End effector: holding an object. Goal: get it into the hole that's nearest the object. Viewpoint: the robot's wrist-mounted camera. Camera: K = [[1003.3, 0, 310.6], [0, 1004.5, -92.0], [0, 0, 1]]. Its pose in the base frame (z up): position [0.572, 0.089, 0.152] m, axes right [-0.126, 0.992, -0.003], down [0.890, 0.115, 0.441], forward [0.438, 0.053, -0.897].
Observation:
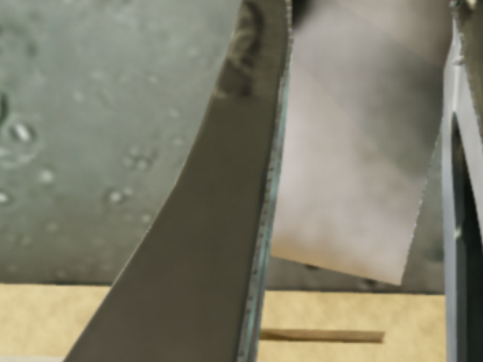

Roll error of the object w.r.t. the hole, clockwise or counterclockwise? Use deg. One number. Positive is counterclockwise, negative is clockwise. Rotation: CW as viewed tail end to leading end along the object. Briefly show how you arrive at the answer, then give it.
Across its leading end, its midline runs from [271, 252] to [400, 282]
Matched to the hole, that would run from [269, 265] to [401, 269]
So it's rolled about 12° clockwise
So: -12
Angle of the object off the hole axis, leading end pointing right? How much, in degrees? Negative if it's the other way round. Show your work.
Leading end at [335, 267]
50 mm back along its center line: [359, 103]
If it were straight, that would be at [352, 162]
The difference has a component of 8.9 px right
At about 7.34 px/mm, that's 8.9 / 7.34 = 1.2 mm
Its tail end leans asin(1.2 / 50) = 1° that way, so its leading end points left
So: -1
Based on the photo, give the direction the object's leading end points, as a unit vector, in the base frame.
[0.95, 0.07, -0.32]
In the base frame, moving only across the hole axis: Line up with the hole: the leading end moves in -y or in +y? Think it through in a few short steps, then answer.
Move right ≈ -2.6 mm, along [-0.10, 0.99, -0.02]
Move down in the image ≈ 9.2 mm, along [0.48, 0.06, 0.88]
y: -2.6 × 0.99 + 9.2 × 0.06 = -2.0 mm
So: -y
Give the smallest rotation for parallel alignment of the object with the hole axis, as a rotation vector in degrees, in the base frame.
[0, 10, 1]
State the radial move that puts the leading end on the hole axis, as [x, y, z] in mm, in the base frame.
[4.7, -2.0, 8.1]
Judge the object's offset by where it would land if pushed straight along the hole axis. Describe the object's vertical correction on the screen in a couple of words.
Move it down
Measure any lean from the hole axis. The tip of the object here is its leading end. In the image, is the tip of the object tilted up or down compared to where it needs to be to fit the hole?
down
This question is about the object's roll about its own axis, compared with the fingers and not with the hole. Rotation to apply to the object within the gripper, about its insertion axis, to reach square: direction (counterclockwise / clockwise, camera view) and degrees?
counterclockwise, 9°
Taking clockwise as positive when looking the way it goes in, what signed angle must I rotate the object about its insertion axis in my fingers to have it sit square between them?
-9°
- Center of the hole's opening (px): [318, 335]
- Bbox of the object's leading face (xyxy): [270, 249, 400, 286]
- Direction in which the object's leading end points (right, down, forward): [-0.05, 0.71, 0.70]
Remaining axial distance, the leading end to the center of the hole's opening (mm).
Can't tell exactly from nearly end-on: about 0 to 14 mm. A side view would settle it.
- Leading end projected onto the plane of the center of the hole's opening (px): [332, 282]
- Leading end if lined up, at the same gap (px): [320, 323]
